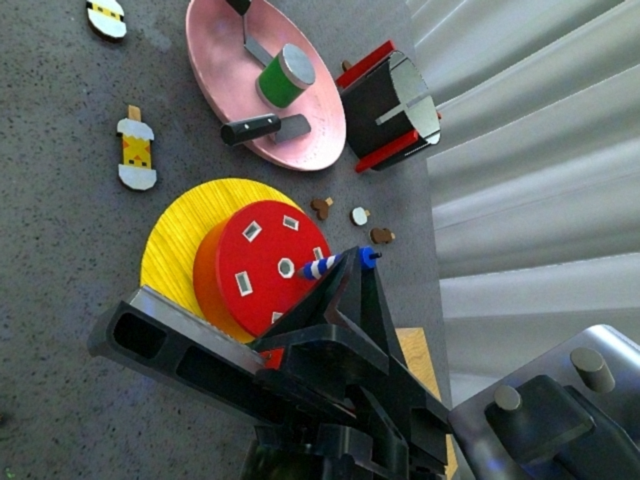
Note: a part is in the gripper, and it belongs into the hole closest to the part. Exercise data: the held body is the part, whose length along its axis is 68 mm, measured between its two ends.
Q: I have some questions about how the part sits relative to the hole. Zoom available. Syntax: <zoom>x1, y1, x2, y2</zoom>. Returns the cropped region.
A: <zoom>250, 240, 350, 340</zoom>
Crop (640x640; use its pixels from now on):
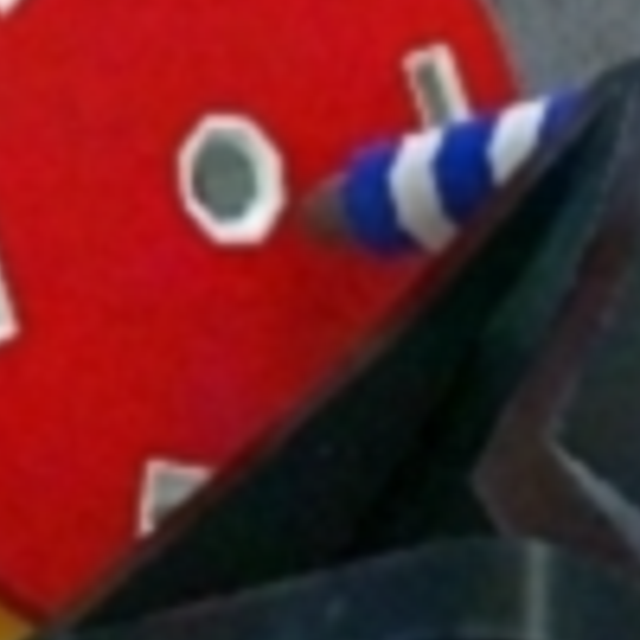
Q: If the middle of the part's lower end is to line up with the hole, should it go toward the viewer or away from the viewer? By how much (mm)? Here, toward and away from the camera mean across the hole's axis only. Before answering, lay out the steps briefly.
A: Leading end at [315, 220], hole at [233, 179]
Gap along the axis ≈ 8.7 mm
Pushed straight in, it lands at [265, 232]
Its miss has a component of 18.2 px away from the viewer
Scale that way ≈ 6.92 px/mm
Offset = 18.2 / 6.92 = 2.6 mm
Answer: Toward, 2.6 mm
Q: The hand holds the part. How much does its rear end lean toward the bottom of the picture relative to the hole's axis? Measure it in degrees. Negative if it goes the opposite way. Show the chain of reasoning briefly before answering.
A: Leading end at [315, 220]
20 mm back along its center line: [442, 189]
If it were straight, that would be at [441, 188]
The difference has a component of 1.3 px toward the bottom of the picture
At about 9.82 px/mm, that's 1.3 / 9.82 = 0.1 mm
Its rear end leans asin(0.1 / 20) = 0° that way
Answer: 0
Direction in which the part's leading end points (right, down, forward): [-0.70, 0.24, 0.68]
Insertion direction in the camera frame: [-0.69, 0.25, 0.68]
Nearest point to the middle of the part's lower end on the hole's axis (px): [282, 165]
